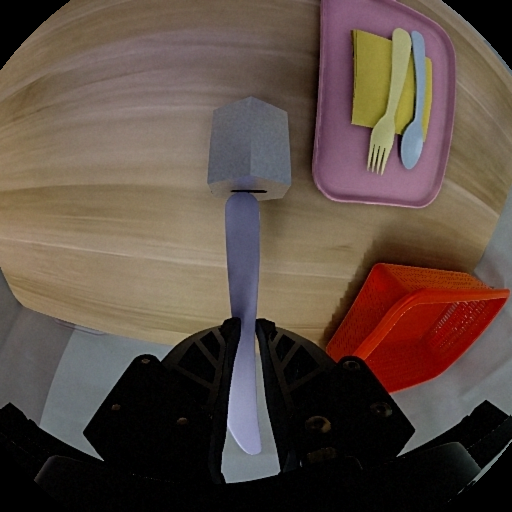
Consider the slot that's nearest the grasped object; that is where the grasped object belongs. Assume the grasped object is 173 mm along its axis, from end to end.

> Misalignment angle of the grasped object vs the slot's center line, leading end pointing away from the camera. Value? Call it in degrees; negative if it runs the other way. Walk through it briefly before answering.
If it were straight, the grasped object would be seen about 72° from end-on
It's seen about 67° from end-on
Its back end leans 72 - 67 = 5° towards the camera, so its leading end points away from the camera
So: 5
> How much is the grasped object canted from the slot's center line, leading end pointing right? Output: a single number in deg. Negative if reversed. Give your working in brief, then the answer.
Leading end at (242, 192)
50 mm back along its center line: (241, 279)
If it were straight, that would be at (242, 279)
The difference has a component of 0.7 px left
At about 1.81 px/mm, that's 0.7 / 1.81 = 0.4 mm
Its back end leans asin(0.4 / 50) = 0° that way
So: 0
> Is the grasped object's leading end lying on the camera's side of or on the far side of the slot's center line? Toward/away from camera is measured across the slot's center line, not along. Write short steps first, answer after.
Leading end at (242, 192), slot at (248, 191)
Gap along the axis ≈ 1.8 mm
Pushed straight in, it lands at (242, 189)
Its miss has a component of 1.8 px towards the camera
Scale that way ≈ 0.52 px/mm
Offset = 1.8 / 0.52 = 3.5 mm
So: Camera's side
